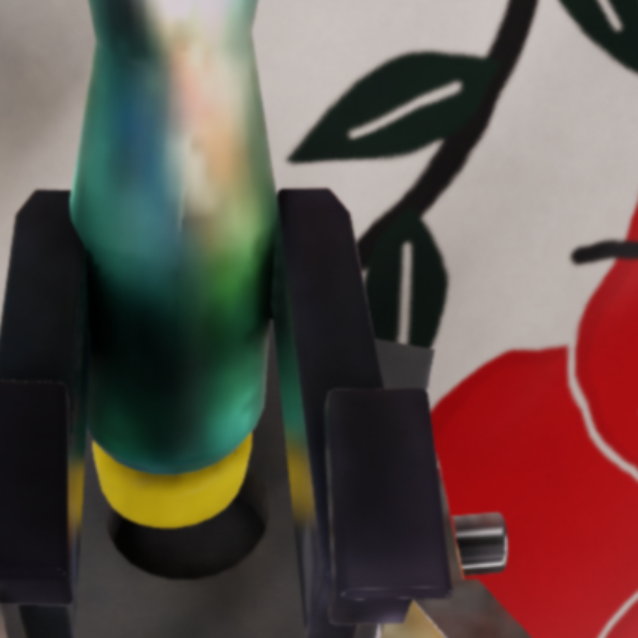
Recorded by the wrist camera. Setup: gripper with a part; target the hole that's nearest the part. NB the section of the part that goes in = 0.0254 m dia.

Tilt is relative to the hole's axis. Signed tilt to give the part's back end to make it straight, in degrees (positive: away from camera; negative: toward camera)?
-9°
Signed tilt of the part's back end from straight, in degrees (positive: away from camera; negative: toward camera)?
+9°
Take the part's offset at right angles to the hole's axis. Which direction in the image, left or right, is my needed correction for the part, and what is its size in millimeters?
Right, 2 mm
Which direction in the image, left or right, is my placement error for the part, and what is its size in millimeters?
Left, 2 mm
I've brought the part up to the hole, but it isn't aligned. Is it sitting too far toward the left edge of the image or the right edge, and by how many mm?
The left edge, 2 mm
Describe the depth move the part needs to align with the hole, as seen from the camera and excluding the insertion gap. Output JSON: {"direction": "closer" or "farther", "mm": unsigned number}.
{"direction": "farther", "mm": 2}
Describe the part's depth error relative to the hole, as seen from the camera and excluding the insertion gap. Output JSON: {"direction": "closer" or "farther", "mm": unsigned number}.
{"direction": "closer", "mm": 2}
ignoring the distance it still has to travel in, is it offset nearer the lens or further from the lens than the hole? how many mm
nearer the lens, 2 mm
